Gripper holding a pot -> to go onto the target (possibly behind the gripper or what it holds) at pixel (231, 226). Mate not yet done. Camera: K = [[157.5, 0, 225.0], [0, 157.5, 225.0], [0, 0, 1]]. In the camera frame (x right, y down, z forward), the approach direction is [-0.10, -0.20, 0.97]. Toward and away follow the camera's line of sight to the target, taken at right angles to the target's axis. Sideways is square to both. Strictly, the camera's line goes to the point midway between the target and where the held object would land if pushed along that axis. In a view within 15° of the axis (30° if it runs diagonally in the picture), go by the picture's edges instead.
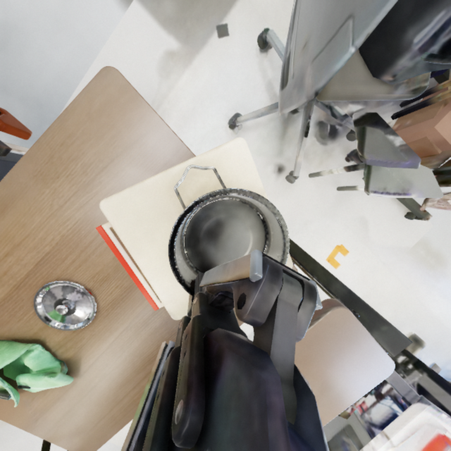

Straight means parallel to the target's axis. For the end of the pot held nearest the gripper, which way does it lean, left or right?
right
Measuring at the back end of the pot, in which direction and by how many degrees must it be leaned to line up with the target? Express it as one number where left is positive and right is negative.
+3.1°
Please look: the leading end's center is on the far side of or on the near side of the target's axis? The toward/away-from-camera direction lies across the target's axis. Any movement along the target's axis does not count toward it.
Far side
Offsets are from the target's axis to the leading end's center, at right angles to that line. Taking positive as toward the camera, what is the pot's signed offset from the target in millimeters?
-9.3 mm
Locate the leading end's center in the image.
(226, 240)
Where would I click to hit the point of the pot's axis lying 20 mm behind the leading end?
(230, 247)
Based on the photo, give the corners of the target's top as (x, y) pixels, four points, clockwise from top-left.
(152, 175), (243, 133), (295, 267), (221, 302)
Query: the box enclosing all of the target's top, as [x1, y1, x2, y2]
[152, 133, 295, 302]
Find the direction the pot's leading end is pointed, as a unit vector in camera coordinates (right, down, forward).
[-0.15, -0.18, 0.97]
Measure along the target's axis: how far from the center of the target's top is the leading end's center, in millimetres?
Can't tell exactly when looking along the axis: about 0 to 9 mm. A look from the side would settle it.
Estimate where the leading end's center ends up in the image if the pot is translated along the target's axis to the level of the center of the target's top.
(225, 239)
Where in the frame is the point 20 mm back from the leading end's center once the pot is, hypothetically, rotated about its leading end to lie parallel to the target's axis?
(228, 247)
